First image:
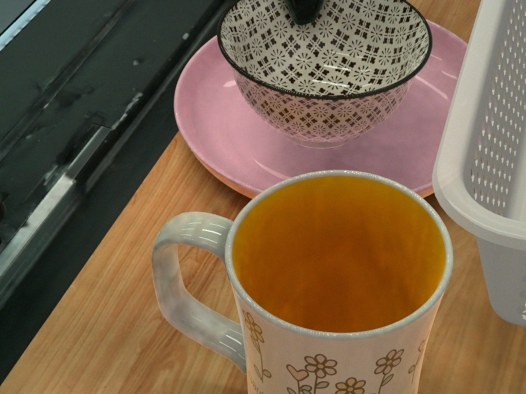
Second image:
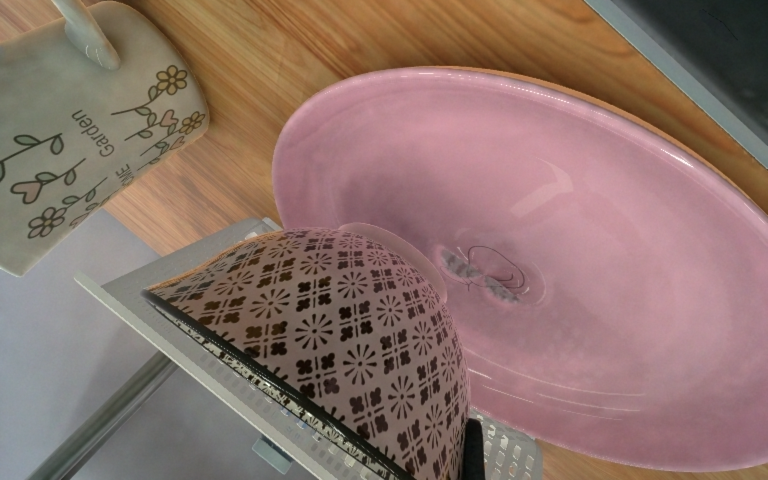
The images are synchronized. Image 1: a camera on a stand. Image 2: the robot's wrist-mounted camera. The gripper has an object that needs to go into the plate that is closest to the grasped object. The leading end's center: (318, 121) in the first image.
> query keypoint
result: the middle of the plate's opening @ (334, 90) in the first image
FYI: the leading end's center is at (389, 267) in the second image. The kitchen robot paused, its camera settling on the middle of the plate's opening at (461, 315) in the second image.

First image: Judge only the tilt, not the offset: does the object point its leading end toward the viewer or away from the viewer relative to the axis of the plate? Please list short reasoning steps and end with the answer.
Leading end at (318, 121)
50 mm back along its center line: (323, 49)
If it were straight, that would be at (319, 51)
The difference has a component of 1.8 px away from the viewer
At about 1.07 px/mm, that's 1.8 / 1.07 = 1.7 mm
Its back end leans asin(1.7 / 50) = 2° that way, so its leading end points toward the viewer
Answer: toward

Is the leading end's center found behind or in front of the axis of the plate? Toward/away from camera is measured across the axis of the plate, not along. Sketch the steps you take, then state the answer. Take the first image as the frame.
The first image: leading end at (318, 121), plate at (334, 90)
The second image: leading end at (389, 267), plate at (461, 315)
Let g be the gap along the axis, d the offset away from the first image's camera, and s the offset to the right in the first image
s ≈ -9.2 mm
In the first image it looks -18.0 mm out along the axis: 0.79 g + 0.62 d + 0.01 s = -18.0
In the second image it looks -33.3 mm across the axis (right is positive): 1.0 d - 0.05 s = -33.3
Solving: g = 3.8 mm, d = -33.8 mm
Answer: in front

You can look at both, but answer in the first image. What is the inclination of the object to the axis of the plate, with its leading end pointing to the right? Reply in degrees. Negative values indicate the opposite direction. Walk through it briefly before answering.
Leading end at (318, 121)
50 mm back along its center line: (323, 49)
If it were straight, that would be at (319, 51)
The difference has a component of 4.2 px to the right
At about 1.82 px/mm, that's 4.2 / 1.82 = 2.3 mm
Its back end leans asin(2.3 / 50) = 3° that way, so its leading end points to the left
Answer: -3
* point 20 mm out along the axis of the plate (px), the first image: (335, 64)
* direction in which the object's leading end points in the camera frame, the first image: [-0.01, 0.73, 0.68]
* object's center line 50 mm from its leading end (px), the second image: (314, 377)
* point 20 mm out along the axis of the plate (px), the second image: (438, 355)
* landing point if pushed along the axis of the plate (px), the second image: (394, 261)
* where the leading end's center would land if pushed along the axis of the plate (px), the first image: (318, 125)
